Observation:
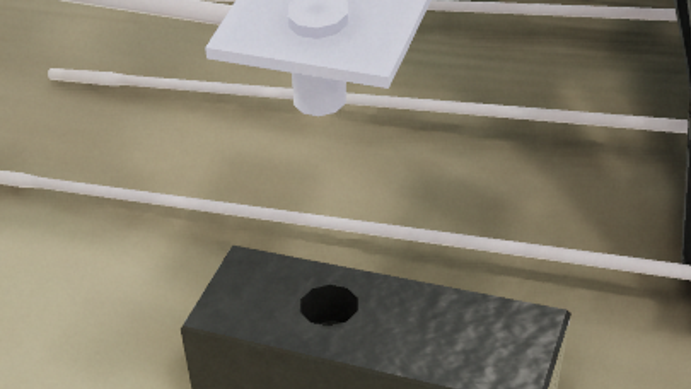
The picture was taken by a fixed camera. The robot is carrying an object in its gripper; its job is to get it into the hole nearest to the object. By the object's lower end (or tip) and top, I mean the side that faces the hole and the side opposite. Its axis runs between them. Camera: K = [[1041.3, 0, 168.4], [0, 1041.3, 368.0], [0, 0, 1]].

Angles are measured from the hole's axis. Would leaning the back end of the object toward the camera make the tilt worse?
Yes

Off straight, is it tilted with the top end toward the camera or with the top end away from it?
Top toward
